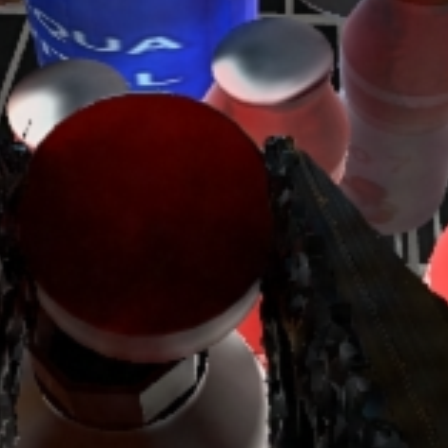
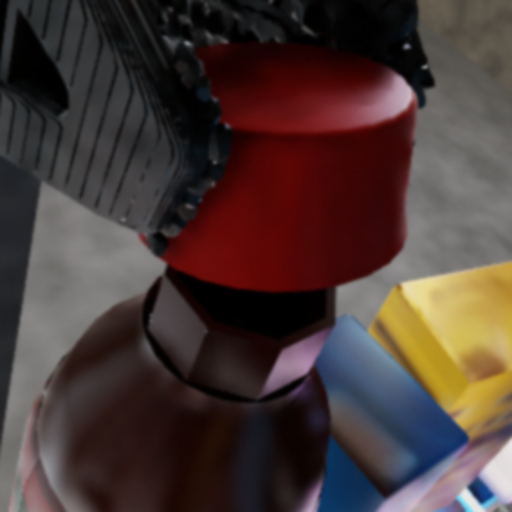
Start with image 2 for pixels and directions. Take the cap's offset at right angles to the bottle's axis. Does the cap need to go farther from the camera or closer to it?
Farther from the camera, by 6.7 mm.
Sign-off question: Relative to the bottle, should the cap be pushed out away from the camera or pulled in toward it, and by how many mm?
Out away from the camera, 6.7 mm
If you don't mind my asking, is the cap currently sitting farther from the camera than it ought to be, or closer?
closer
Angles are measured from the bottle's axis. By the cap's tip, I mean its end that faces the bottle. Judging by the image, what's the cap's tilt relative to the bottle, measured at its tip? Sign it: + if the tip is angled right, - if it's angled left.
17°
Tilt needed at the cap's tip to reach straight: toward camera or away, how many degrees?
Away, 7°
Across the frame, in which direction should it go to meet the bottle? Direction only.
right
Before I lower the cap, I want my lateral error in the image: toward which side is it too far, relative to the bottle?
The left.
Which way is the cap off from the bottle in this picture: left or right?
left
